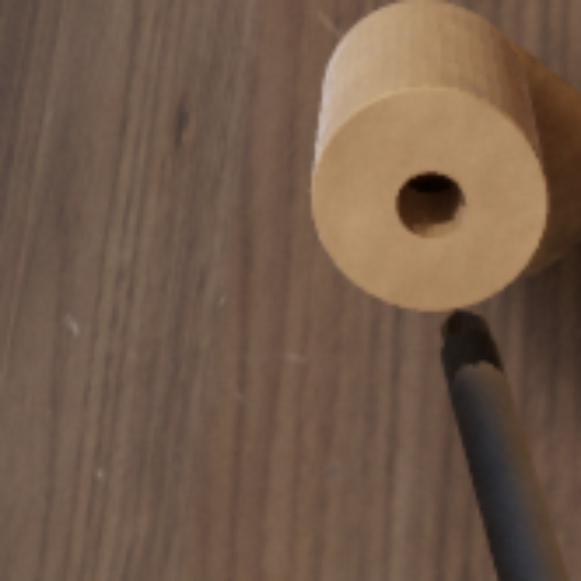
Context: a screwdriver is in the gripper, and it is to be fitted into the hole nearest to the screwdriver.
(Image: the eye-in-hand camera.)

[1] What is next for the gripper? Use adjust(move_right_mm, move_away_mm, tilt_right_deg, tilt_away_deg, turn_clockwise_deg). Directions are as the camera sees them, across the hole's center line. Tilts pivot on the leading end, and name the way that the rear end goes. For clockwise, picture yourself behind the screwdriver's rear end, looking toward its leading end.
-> adjust(-2.5, -9.4, -7, -7, 0)

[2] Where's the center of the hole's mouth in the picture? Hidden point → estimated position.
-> (431,205)

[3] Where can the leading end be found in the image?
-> (458,317)

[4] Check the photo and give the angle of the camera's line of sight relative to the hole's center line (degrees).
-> 24

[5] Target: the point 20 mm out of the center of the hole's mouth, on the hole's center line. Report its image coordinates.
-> (434,283)

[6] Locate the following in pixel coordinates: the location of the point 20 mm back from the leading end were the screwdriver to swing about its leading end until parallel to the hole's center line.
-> (464,407)

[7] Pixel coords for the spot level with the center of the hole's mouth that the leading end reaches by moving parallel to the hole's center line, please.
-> (456,278)

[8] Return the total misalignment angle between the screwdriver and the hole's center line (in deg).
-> 10
